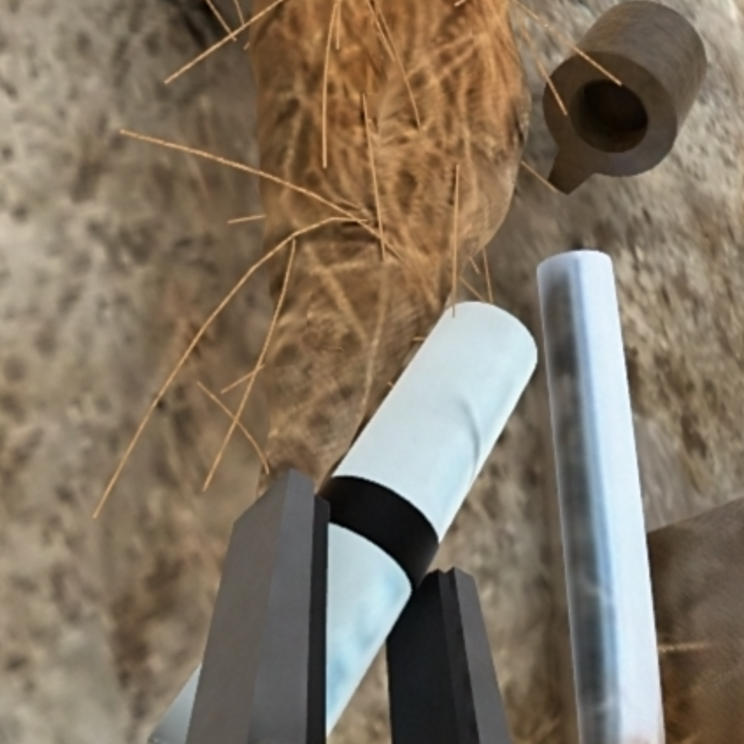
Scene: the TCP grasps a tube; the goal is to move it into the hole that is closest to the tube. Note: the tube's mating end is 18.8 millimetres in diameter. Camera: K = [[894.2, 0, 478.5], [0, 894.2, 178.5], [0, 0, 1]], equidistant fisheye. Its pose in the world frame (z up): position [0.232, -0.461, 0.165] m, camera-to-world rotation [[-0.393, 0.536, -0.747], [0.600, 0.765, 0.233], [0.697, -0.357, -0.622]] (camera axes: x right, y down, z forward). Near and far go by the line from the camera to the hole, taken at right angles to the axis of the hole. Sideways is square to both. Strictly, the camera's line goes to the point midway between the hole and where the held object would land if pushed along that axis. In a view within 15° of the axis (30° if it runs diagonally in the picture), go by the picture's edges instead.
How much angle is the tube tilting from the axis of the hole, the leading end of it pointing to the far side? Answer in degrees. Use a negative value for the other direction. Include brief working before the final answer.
Leading end at [488, 342]
50 mm back along its center line: [354, 559]
If it were straight, that would be at [347, 557]
The difference has a component of 2.4 px to the near side
At about 2.8 px/mm, that's 2.4 / 2.8 = 0.9 mm
Its rear end leans asin(0.9 / 50) = 1° that way, so its leading end points to the far side
=> 1
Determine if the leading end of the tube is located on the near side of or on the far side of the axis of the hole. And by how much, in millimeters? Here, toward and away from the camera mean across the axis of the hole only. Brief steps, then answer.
Leading end at [488, 342], hole at [608, 116]
Gap along the axis ≈ 86.5 mm
Pushed straight in, it lands at [627, 119]
Its miss has a component of 7.8 px to the near side
Scale that way ≈ 3.32 px/mm
Offset = 7.8 / 3.32 = 2.3 mm
=> 2.3 mm to the near side
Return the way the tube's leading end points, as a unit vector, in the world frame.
[-1.00, 0.02, -0.02]
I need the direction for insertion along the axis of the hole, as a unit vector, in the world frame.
[-1.00, 0.03, 0.00]
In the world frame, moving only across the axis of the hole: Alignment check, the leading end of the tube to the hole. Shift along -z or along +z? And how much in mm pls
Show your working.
Move right ≈ -4.5 mm, along [0.03, 0.89, 0.45]
Move to the far side ≈ 2.3 mm, along [0.02, 0.45, -0.89]
z: -4.5 × 0.45 + 2.3 × -0.89 = -4.1 mm
=> 4.1 mm -z
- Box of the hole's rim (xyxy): [568, 79, 648, 153]
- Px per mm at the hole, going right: 3.9
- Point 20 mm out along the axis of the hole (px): [582, 155]
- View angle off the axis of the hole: 33°
